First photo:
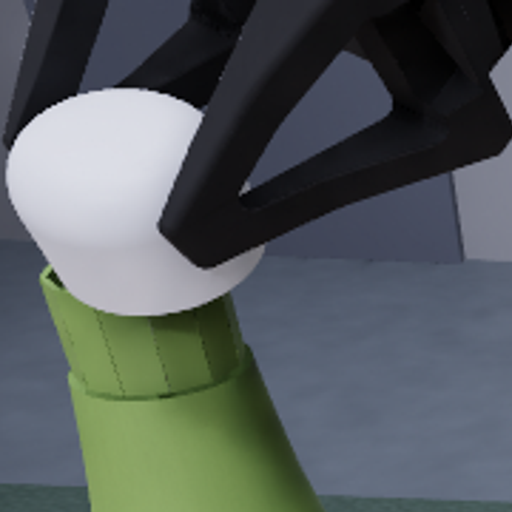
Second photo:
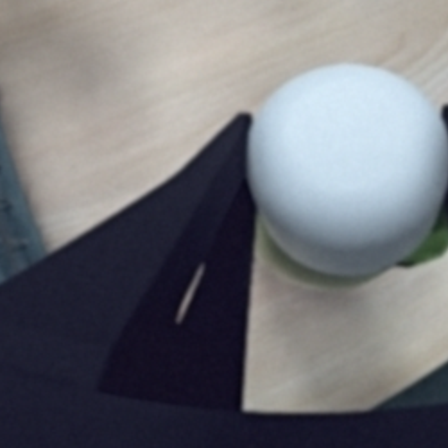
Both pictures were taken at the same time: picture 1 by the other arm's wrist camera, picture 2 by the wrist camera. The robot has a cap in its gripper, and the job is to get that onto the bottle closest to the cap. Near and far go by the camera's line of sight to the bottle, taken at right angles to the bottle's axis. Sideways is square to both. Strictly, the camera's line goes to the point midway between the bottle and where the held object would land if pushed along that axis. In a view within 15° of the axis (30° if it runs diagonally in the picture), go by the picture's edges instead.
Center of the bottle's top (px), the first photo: (132, 266)
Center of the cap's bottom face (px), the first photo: (164, 247)
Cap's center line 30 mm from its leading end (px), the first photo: (102, 132)
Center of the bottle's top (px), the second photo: (405, 198)
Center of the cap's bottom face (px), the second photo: (349, 191)
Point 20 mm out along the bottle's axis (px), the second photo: (434, 190)
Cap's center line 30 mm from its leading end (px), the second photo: (349, 128)
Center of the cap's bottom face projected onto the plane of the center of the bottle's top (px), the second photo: (341, 194)
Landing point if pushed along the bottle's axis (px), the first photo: (175, 283)
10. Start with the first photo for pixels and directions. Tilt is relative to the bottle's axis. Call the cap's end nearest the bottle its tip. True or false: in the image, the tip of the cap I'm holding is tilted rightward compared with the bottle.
True
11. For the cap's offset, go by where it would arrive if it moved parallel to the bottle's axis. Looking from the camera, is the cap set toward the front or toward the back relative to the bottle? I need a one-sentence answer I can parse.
It is set toward the front.
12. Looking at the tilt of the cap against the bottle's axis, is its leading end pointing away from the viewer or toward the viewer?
Away
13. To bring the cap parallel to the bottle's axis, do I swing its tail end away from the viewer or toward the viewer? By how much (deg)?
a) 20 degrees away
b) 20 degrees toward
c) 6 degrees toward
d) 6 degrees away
a
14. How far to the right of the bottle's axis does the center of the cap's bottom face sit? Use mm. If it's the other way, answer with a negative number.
+7.5
